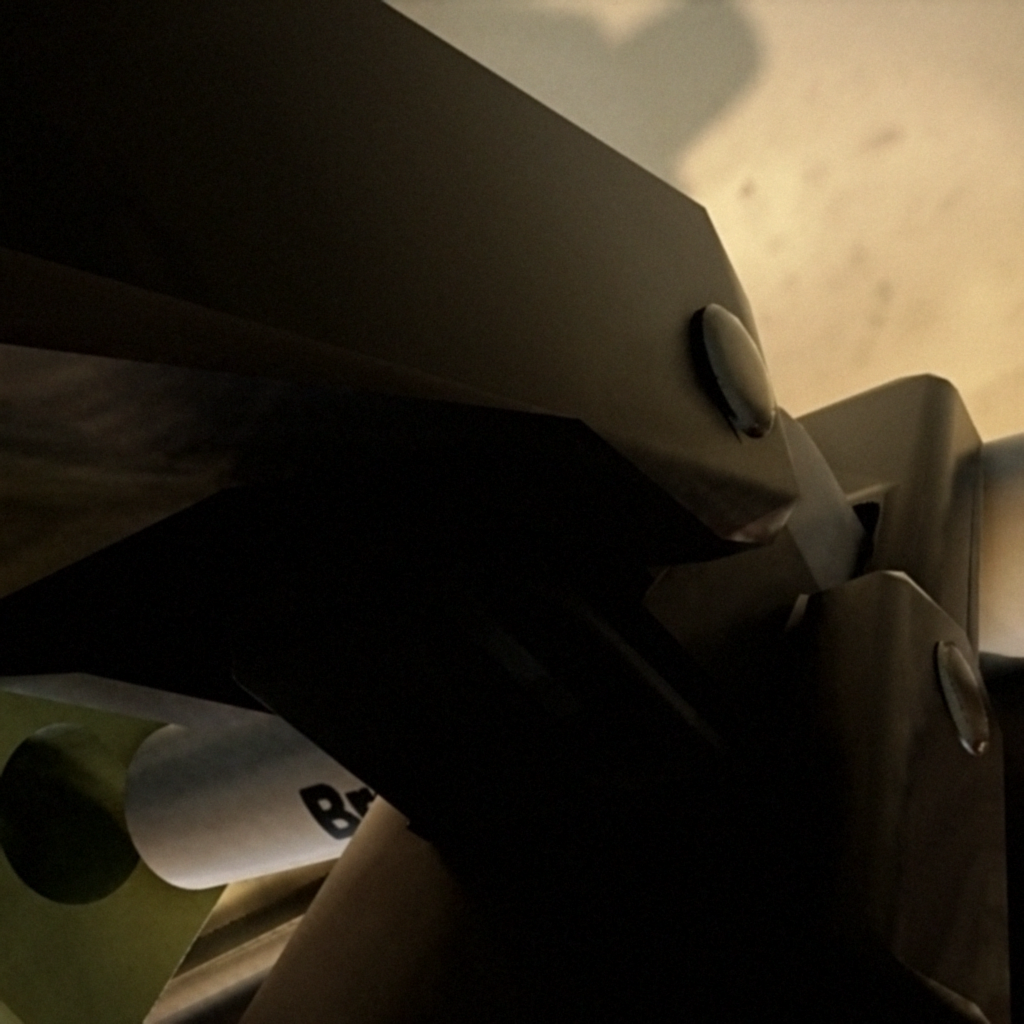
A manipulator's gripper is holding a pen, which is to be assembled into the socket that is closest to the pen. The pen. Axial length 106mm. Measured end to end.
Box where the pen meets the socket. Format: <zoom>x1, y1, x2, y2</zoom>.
<zoom>10, 584, 450, 1024</zoom>
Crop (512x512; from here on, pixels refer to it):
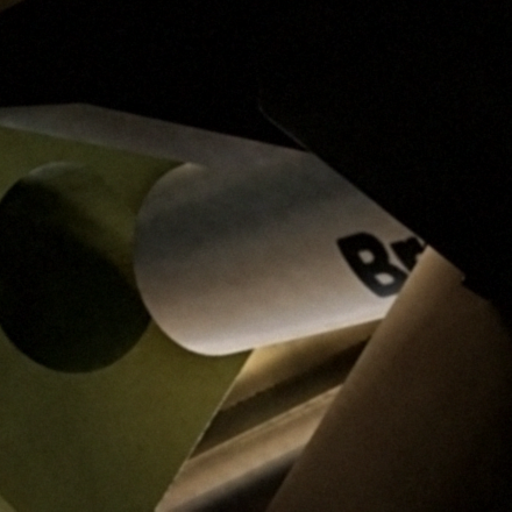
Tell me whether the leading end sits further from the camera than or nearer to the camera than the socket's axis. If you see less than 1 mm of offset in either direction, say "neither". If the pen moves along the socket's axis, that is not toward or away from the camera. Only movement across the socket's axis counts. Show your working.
Leading end at (211,256), socket at (76,265)
Gap along the axis ≈ 8.3 mm
Pushed straight in, it lands at (152,274)
Its miss has a component of 71.0 px further from the camera
Scale that way ≈ 8.76 px/mm
Offset = 71.0 / 8.76 = 8.1 mm
Answer: further
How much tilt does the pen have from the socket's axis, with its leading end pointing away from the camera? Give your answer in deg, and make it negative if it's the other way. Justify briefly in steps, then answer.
Leading end at (211,256)
10 mm back along its center line: (285,233)
If it were straight, that would be at (287,233)
The difference has a component of 1.8 px nearer to the camera
At about 7.97 px/mm, that's 1.8 / 7.97 = 0.2 mm
Its back end leans asin(0.2 / 10) = 1° that way, so its leading end points further from the camera
Answer: 1
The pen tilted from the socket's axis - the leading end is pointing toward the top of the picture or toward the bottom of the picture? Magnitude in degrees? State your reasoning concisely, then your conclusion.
Leading end at (211,256)
10 mm back along its center line: (285,233)
If it were straight, that would be at (287,233)
The difference has a component of 0.7 px toward the top of the picture
At about 11.25 px/mm, that's 0.7 / 11.25 = 0.1 mm
Its back end leans asin(0.1 / 10) = 1° that way, so its leading end points toward the bottom of the picture
Answer: 1° down
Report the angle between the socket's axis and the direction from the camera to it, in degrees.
39
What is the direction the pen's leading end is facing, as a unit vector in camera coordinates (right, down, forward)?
[-0.80, 0.33, 0.50]
